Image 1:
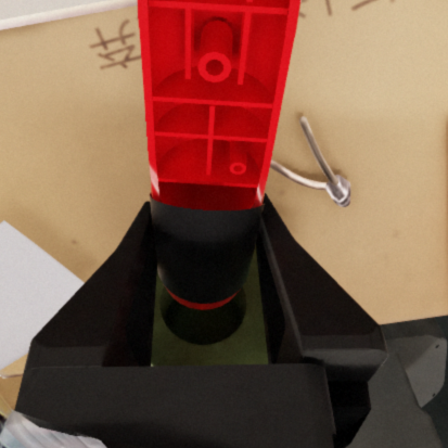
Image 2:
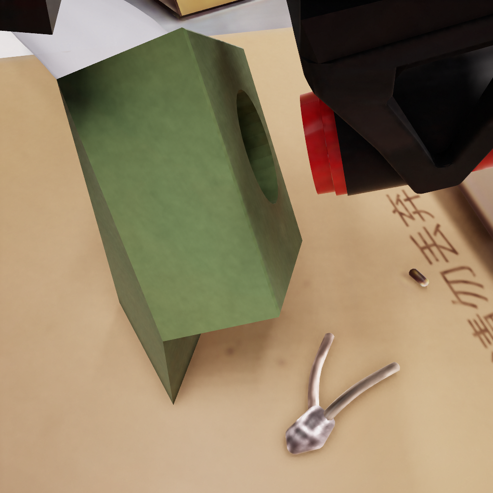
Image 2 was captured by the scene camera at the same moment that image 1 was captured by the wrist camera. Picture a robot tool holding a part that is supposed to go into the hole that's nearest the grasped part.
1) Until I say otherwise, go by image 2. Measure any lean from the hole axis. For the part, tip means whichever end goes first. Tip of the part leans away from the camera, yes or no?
No
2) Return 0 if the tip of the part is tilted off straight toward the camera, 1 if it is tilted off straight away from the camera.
0
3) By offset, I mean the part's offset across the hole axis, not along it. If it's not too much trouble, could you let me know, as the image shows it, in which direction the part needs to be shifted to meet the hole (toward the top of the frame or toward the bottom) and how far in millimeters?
Toward the top of the frame, 4.5 mm
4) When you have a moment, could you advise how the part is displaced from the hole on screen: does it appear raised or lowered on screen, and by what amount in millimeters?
Lowered, 4.5 mm
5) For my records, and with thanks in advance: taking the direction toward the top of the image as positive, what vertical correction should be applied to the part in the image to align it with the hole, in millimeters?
+4.5 mm
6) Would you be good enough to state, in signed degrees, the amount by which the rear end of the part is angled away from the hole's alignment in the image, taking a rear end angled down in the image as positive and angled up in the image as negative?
+5.5°
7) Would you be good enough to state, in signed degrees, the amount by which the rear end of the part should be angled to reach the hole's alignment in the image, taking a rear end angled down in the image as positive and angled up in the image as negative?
-5.5°
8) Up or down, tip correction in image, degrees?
Down 5.5°
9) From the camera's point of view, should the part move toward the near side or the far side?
Toward the near side.
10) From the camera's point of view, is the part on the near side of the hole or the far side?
The far side.
